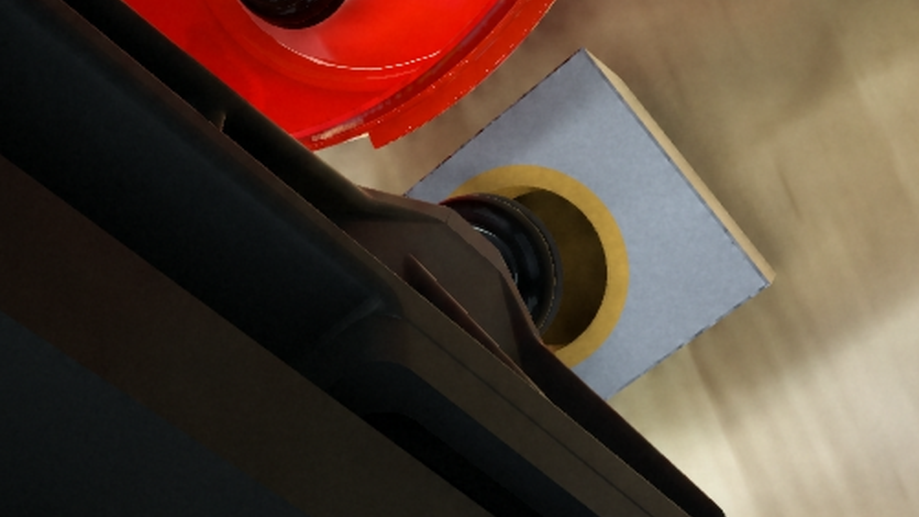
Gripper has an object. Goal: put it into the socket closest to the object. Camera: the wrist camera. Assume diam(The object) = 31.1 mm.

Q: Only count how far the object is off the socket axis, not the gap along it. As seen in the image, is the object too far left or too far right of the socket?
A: Too far left

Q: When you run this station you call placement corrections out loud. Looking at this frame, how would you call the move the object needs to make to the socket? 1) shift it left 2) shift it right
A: 2

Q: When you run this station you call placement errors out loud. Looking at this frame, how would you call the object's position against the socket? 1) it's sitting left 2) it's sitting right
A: 1

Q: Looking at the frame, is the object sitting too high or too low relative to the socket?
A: Too low
